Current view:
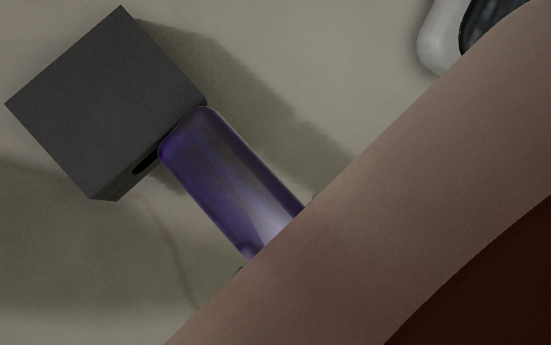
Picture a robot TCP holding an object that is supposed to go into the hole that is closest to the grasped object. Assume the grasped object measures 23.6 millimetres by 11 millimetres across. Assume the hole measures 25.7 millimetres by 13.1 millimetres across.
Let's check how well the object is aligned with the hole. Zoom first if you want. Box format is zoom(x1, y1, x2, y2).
zoom(70, 20, 300, 250)
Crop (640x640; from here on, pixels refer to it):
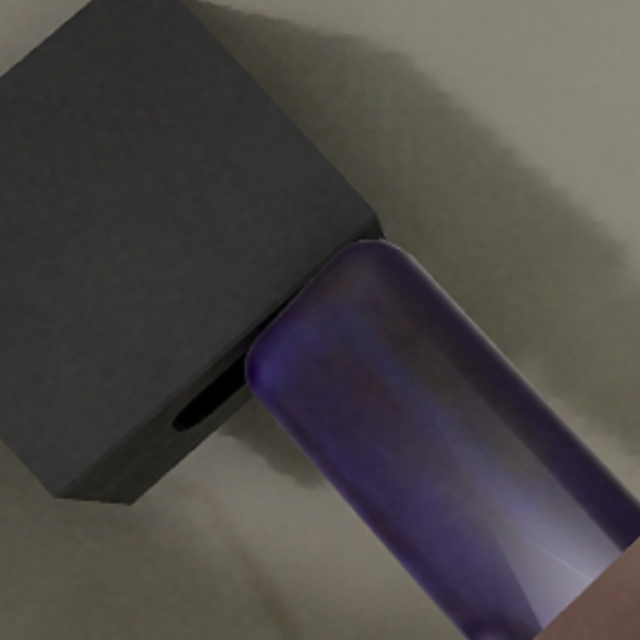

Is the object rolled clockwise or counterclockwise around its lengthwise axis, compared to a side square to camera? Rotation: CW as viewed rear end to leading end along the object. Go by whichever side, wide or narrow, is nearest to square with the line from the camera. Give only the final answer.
Counterclockwise

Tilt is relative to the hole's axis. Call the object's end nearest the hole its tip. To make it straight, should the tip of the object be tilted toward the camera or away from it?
The tip should be tilted 11° toward the camera.

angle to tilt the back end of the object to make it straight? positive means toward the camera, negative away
-11°

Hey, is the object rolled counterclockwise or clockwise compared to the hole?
Counterclockwise

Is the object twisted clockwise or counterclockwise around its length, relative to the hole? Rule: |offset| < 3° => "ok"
Counterclockwise

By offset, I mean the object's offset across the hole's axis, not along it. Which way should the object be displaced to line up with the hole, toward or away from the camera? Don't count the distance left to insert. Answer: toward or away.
away

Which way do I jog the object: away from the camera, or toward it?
away

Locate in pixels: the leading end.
(307, 296)

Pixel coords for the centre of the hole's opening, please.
(256, 358)

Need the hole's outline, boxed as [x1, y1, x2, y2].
[170, 285, 337, 431]

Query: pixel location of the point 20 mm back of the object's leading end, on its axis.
(420, 422)

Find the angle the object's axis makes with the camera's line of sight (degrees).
67

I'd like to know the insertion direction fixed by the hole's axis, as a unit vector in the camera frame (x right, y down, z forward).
[-0.68, -0.74, 0.03]

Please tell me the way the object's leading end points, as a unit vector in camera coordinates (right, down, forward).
[-0.66, -0.71, 0.22]

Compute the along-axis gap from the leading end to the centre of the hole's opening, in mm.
1

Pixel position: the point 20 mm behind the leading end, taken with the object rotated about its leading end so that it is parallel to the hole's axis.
(425, 426)

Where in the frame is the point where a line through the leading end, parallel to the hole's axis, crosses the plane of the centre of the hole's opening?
(302, 291)
